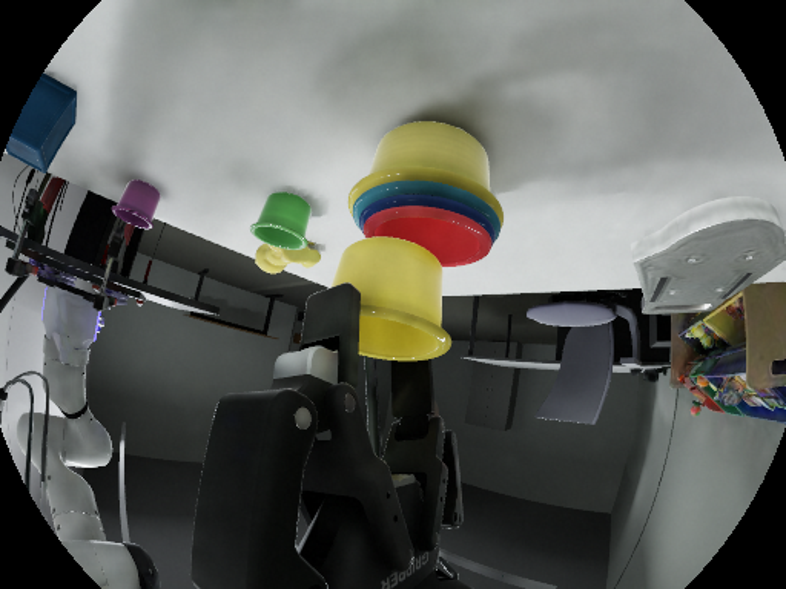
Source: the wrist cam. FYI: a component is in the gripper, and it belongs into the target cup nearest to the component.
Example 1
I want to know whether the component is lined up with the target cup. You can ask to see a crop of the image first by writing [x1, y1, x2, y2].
[210, 120, 480, 390]
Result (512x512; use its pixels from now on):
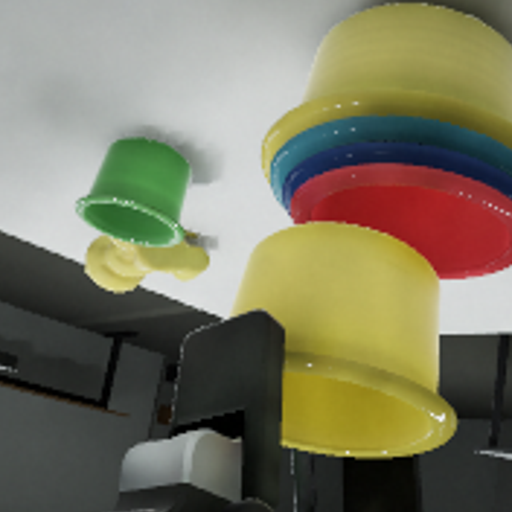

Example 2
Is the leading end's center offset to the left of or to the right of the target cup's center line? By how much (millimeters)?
Left, 16 mm

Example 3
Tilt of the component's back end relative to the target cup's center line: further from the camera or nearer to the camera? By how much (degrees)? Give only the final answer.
Nearer, 14 degrees

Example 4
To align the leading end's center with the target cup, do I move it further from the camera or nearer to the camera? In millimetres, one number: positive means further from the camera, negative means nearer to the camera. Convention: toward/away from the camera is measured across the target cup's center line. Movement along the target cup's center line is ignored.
1
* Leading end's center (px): (344, 278)
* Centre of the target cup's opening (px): (409, 238)
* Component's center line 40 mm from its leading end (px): (318, 417)
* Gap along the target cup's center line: 15 mm
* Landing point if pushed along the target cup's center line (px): (353, 228)
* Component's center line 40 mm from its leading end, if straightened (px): (319, 424)
